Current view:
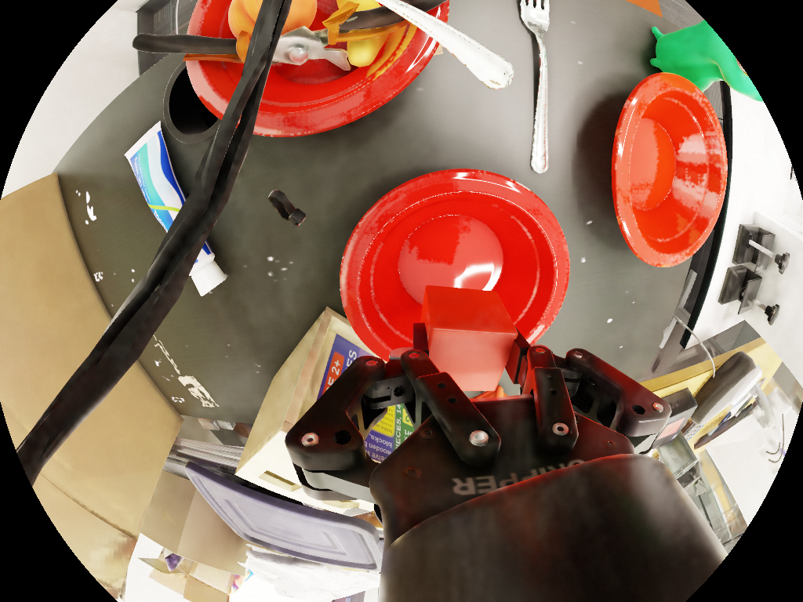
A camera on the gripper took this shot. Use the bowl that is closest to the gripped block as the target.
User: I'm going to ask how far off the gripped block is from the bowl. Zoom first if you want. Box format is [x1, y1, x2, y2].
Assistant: [180, 50, 610, 480]
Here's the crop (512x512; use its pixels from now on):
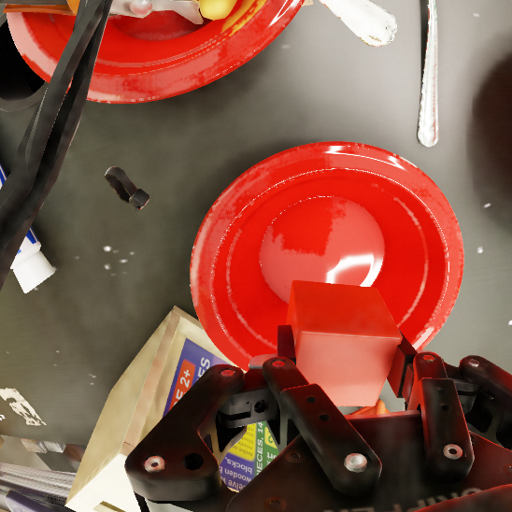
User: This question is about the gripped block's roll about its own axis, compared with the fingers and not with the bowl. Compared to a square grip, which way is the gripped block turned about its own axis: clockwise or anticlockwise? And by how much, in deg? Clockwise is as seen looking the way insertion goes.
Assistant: Clockwise, 6°
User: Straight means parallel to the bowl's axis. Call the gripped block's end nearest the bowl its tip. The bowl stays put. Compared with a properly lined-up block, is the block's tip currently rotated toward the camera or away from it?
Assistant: The tip is rotated 2° away from the camera.
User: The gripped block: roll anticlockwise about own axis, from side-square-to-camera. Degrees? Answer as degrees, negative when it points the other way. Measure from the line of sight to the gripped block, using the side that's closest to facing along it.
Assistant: -23
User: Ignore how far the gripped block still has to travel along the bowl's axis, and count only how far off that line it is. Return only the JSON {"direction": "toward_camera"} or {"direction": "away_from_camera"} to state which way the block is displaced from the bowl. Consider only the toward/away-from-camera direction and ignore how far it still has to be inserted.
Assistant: {"direction": "away_from_camera"}
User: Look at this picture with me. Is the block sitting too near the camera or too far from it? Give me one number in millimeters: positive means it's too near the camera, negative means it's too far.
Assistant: -1.5 mm
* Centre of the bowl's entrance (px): [335, 293]
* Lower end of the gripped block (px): [328, 318]
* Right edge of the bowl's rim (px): [446, 259]
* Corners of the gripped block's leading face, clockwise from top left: [292, 278], [377, 286], [358, 351], [282, 347]
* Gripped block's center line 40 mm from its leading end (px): [340, 366]
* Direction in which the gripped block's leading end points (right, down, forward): [0.01, -0.51, 0.86]
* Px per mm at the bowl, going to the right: 1.6
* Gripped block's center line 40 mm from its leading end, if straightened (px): [340, 368]
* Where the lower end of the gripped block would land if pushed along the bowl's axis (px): [323, 298]
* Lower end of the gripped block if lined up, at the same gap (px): [341, 312]
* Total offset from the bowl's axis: 8.2 mm
